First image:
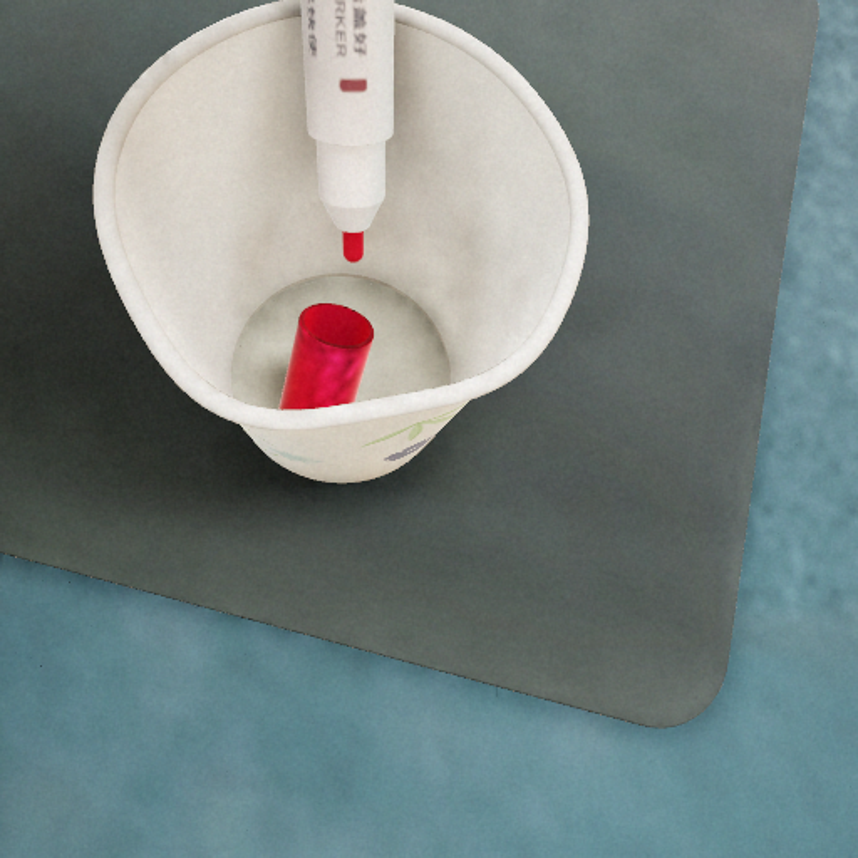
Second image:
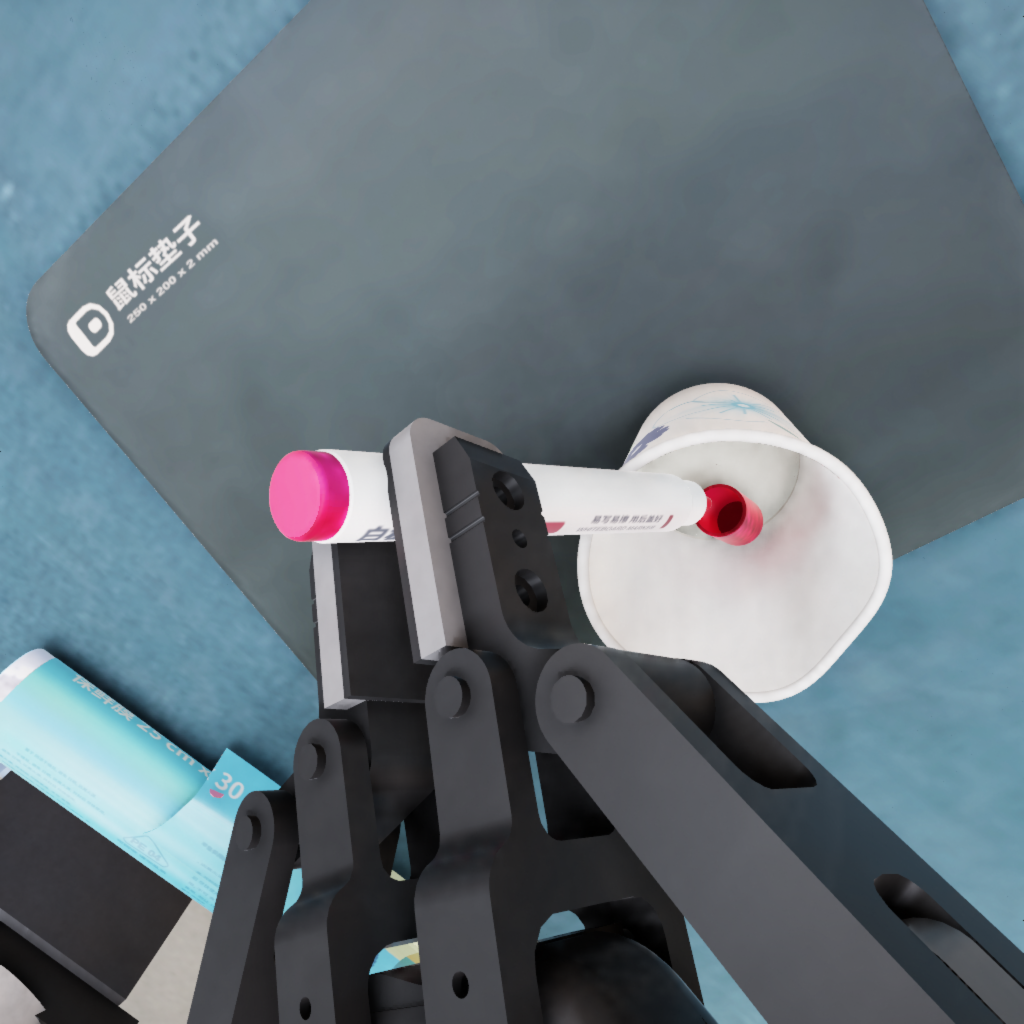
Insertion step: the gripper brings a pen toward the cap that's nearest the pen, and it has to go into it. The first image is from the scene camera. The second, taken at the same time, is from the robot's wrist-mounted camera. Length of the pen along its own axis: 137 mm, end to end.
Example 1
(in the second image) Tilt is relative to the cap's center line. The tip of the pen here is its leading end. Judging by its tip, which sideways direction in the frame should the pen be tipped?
Left

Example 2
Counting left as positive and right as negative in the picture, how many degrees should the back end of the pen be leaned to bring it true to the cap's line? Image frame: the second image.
-13°

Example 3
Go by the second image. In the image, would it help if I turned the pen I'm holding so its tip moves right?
No

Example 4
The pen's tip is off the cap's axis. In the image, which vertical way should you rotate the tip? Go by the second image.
Down

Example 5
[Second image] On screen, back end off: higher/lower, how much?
Lower, 6°
